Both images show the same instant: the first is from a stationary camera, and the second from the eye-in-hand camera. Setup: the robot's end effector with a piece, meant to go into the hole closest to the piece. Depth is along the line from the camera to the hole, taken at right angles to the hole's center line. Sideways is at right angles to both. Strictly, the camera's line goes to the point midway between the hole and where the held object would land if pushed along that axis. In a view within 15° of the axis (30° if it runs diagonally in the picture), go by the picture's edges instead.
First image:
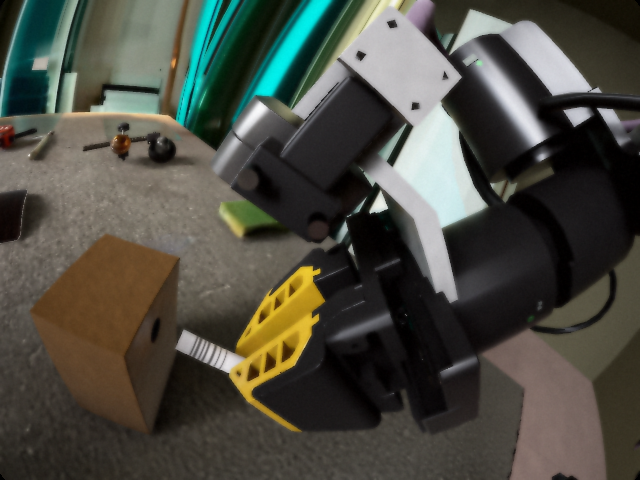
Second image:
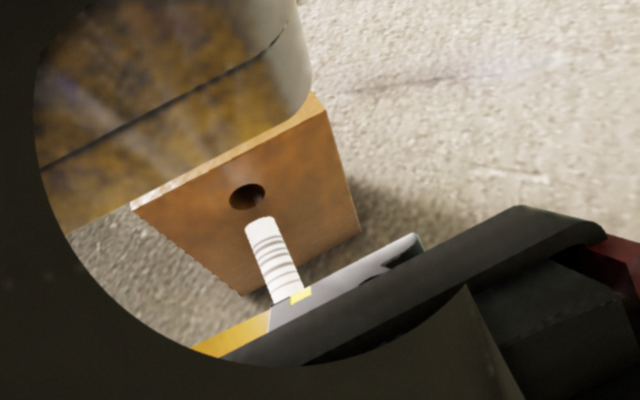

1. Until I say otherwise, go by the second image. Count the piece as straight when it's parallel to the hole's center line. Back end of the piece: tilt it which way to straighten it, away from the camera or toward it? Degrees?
Toward the camera, 14.3°
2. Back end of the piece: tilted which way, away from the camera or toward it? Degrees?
Away from the camera, 14.3°
